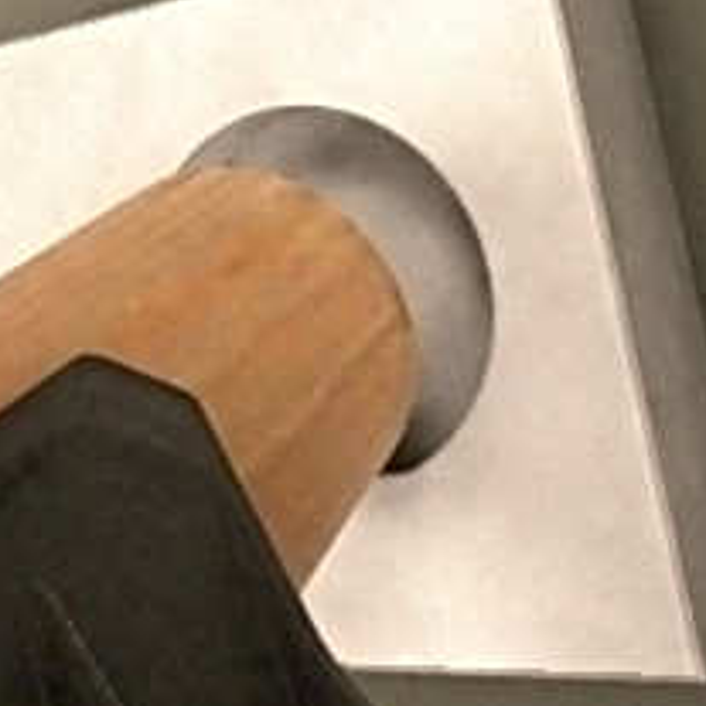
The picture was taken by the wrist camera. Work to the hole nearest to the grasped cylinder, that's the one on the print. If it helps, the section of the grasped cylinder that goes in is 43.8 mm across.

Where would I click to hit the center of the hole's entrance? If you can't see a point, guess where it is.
(304, 295)
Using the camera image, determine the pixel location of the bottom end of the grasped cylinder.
(239, 338)
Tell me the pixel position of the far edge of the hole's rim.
(146, 326)
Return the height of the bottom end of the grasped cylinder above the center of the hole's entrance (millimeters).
9.4 mm
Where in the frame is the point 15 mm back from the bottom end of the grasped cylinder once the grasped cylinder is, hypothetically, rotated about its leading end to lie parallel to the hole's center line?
(176, 351)
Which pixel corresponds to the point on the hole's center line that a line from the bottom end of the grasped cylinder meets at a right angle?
(270, 301)
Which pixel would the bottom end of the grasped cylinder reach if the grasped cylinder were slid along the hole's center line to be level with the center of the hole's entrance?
(274, 331)
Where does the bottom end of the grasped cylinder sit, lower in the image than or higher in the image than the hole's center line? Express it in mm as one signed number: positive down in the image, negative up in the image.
3.7
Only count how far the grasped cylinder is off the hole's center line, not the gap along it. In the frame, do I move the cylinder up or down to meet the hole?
up
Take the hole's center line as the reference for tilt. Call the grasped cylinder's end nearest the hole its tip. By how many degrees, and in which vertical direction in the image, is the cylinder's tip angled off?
14° up
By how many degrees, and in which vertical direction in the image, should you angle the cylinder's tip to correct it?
14° down
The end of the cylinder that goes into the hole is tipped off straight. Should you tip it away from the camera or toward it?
toward
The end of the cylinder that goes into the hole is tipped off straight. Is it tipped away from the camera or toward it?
away
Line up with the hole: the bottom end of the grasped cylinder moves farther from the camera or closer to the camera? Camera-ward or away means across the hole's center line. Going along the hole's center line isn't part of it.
Closer
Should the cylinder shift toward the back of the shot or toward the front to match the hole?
Toward the front
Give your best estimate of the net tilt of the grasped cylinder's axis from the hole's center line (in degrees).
15 degrees
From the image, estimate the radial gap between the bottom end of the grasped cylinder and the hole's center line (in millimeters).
6.5 mm
